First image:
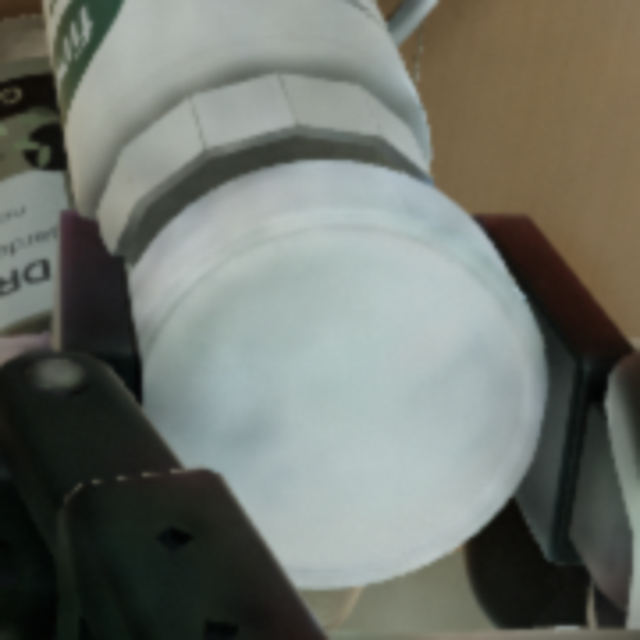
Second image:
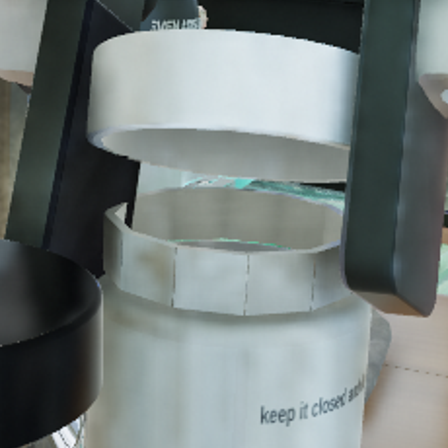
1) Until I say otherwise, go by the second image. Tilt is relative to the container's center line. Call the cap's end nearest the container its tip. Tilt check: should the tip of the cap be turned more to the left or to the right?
right
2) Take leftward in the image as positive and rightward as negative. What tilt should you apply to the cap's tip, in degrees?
-2°
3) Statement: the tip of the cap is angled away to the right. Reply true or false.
false
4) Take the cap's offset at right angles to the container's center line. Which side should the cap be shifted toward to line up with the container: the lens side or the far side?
the far side
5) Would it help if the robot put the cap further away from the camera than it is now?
Yes
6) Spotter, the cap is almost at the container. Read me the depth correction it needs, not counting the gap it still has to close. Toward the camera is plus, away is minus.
-4.4 mm
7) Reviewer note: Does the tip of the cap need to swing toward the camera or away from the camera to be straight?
The tip needs to swing 21° away from the camera.
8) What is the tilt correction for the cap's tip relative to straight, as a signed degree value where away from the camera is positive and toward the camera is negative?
+21°
